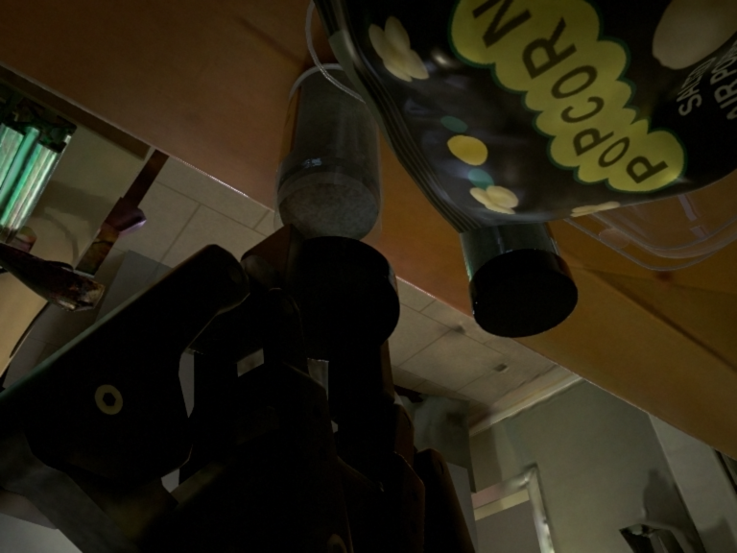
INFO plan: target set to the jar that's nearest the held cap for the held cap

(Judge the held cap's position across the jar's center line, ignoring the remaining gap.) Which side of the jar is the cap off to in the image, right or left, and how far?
Right, 2.1 mm
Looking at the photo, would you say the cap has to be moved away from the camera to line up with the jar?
No
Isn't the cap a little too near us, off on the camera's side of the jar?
No
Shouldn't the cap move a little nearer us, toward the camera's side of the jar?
Yes
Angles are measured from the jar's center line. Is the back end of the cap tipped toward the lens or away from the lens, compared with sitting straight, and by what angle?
Toward the lens, 8°
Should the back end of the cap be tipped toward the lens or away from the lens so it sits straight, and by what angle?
Away from the lens, 8°
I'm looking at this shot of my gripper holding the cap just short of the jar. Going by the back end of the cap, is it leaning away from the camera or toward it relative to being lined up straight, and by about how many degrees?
Toward the camera, 8°
